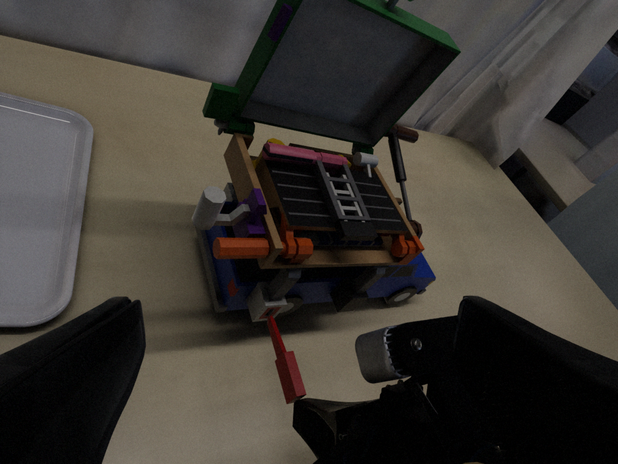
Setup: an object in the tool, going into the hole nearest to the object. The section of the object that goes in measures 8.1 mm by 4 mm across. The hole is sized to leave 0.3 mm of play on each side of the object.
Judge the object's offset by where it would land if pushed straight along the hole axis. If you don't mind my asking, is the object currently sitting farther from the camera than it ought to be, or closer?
closer
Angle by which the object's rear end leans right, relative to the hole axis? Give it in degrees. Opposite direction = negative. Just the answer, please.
0
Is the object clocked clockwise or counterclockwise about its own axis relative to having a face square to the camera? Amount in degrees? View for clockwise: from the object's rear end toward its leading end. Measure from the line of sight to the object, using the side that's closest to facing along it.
Can't tell exactly from this view: somewhere between 47° clockwise and 2° counterclockwise. A closer look or another angle would help.
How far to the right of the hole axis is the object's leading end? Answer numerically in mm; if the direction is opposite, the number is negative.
-1.3
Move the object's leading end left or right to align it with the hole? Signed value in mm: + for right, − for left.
+1.3
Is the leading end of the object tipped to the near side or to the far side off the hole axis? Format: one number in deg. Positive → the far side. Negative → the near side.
0
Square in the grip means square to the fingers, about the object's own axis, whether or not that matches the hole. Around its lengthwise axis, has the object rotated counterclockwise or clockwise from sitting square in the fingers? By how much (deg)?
Hard to tell from this view: somewhere between 18° clockwise and 31° counterclockwise. A closer look or another angle would help.
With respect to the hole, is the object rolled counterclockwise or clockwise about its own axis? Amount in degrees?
Hard to tell from this view: probably between 27° clockwise and 22° counterclockwise. I'd look again from closer, or from another side.
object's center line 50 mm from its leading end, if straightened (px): (286, 373)
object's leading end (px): (269, 317)
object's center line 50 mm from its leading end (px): (285, 373)
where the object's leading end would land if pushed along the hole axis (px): (267, 309)
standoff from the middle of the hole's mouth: 7.3 mm
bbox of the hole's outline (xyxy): [264, 309, 275, 316]
